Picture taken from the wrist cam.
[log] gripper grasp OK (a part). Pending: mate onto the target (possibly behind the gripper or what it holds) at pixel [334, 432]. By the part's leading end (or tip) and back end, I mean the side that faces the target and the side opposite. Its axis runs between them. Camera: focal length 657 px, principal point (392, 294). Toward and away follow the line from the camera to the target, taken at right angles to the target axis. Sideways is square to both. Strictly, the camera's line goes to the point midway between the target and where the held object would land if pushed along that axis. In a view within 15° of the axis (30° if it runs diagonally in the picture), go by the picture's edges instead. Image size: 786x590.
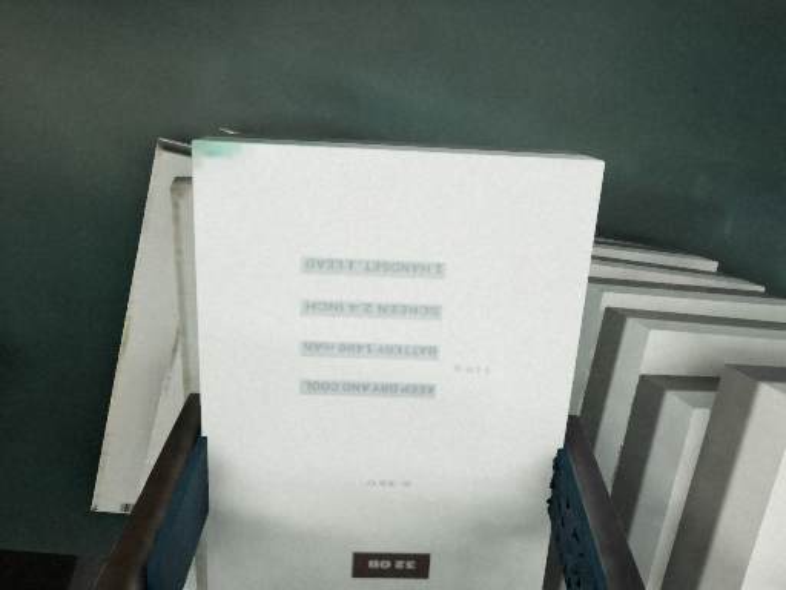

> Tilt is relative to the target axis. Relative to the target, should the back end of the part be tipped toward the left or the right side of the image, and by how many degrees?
Toward the right side, 12 degrees
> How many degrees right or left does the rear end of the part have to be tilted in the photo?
12° right.
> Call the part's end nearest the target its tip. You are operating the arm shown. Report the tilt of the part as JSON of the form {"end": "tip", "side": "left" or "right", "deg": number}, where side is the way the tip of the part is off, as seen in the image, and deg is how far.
{"end": "tip", "side": "right", "deg": 12}
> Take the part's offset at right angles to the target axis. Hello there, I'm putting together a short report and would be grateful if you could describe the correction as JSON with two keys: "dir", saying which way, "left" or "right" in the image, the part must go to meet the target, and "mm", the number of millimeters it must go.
{"dir": "left", "mm": 14.0}
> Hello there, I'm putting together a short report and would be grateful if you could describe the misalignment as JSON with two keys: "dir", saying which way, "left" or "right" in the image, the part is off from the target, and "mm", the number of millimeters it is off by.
{"dir": "right", "mm": 14.0}
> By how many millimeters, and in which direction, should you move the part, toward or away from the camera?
8.5 mm away from the camera
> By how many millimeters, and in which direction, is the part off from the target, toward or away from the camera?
8.5 mm toward the camera
